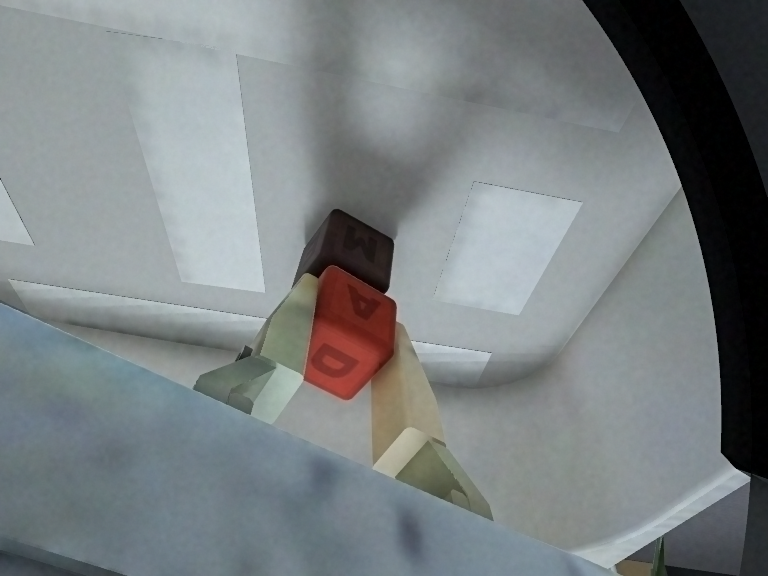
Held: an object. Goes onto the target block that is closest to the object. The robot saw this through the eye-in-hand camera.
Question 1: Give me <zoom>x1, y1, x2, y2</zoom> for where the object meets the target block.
<zoom>270, 240, 500, 470</zoom>
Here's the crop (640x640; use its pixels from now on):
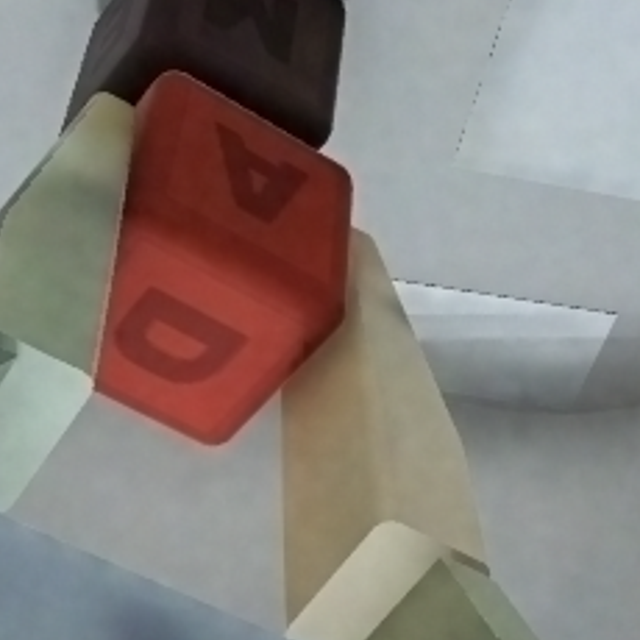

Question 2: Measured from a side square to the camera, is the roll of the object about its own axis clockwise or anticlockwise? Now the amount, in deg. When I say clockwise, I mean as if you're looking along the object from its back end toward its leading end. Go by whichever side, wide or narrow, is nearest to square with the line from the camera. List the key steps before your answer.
Across its leading end, its midline runs from (115,133) to (296,235)
Square to the camera, that would run from (101,165) to (312,206)
So it's rolled about 23° clockwise
Answer: Clockwise, 23 deg

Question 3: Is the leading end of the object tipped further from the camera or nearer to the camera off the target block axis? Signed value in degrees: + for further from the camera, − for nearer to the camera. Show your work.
Leading end at (207,185)
30 mm back along its center line: (181,319)
If it were straight, that would be at (175,346)
The difference has a component of 24.2 px nearer to the camera
At about 4.17 px/mm, that's 24.2 / 4.17 = 5.8 mm
Its back end leans asin(5.8 / 30) = 11° that way, so its leading end points further from the camera
Answer: 11

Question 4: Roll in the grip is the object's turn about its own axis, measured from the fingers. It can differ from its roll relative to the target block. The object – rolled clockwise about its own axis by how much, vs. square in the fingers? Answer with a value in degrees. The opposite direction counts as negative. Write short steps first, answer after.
Across its leading end, its midline runs from (115,133) to (296,235)
Square in the fingers, that would run from (113,135) to (297,234)
So it's rolled about 1° clockwise
Answer: 1
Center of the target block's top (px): (188,152)
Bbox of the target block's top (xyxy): [53, 45, 330, 244]
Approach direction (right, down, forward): [0.09, -0.72, 0.69]
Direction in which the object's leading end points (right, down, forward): [0.05, -0.58, 0.82]
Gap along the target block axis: 6.3 mm
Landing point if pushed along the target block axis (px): (213,155)
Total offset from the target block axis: 3.9 mm
